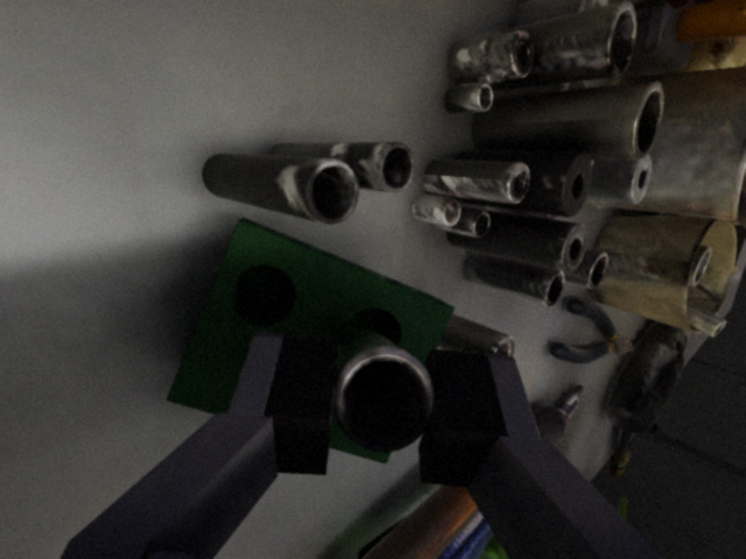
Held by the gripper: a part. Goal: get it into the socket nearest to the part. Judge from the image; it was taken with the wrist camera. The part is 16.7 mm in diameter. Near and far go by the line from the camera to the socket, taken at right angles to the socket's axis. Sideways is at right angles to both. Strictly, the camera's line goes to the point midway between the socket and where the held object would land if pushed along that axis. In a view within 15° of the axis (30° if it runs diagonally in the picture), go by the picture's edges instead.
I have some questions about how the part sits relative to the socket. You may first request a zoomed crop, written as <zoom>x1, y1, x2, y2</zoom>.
<zoom>240, 269, 530, 559</zoom>
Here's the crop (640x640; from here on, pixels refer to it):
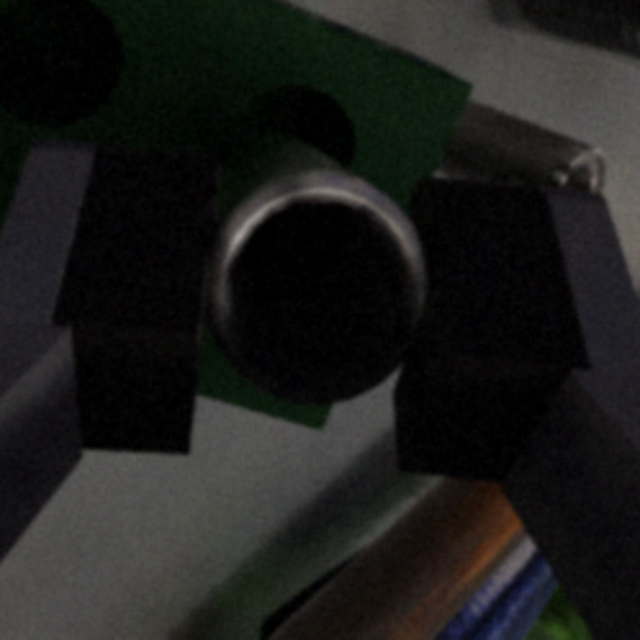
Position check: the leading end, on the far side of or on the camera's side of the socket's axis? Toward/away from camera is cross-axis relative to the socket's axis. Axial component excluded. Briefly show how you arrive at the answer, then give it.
Leading end at (275, 192), socket at (293, 149)
Gap along the axis ≈ 2.6 mm
Pushed straight in, it lands at (271, 187)
Its miss has a component of 20.7 px away from the camera
Scale that way ≈ 6.48 px/mm
Offset = 20.7 / 6.48 = 3.2 mm
Answer: Far side
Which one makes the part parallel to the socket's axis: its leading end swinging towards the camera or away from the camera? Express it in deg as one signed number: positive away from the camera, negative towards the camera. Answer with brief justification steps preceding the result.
Leading end at (275, 192)
50 mm back along its center line: (304, 258)
If it were straight, that would be at (375, 380)
The difference has a component of 130.9 px towards the camera
At about 10.36 px/mm, that's 130.9 / 10.36 = 12.6 mm
Its rear end leans asin(12.6 / 50) = 15° that way, so its leading end points away from the camera
Answer: -15
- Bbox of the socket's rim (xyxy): [228, 85, 355, 211]
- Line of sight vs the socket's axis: 20°
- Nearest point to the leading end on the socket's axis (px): (296, 154)
